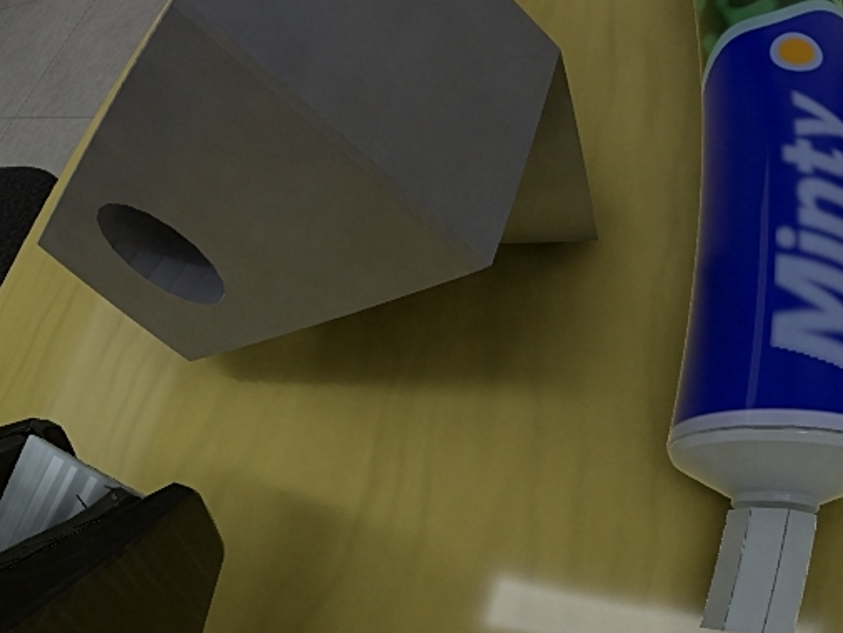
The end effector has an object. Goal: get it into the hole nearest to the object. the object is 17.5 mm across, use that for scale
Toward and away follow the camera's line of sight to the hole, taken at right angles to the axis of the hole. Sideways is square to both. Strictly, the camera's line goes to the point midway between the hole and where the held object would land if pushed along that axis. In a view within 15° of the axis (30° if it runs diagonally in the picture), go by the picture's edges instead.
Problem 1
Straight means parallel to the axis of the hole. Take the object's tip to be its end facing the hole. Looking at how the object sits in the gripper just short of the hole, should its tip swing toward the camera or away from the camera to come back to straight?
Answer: Its tip should swing 3° away from the camera.
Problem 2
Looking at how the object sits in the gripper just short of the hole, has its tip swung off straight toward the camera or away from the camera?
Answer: Its tip has swung 3° toward the camera.
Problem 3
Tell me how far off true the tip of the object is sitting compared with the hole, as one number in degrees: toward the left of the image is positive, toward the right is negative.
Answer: 4°
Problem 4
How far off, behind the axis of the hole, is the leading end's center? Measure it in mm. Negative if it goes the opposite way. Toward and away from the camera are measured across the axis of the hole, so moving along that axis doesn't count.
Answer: -9.3
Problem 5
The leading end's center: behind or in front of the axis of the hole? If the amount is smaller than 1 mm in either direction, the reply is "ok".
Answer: In front
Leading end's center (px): x=101, y=472
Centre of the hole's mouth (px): x=158, y=256
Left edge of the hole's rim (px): x=96, y=212
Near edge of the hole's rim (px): x=173, y=228
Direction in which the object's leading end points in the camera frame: [0.37, -0.75, 0.55]
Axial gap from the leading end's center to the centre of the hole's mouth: 28.9 mm
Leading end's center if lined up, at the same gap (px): x=37, y=434
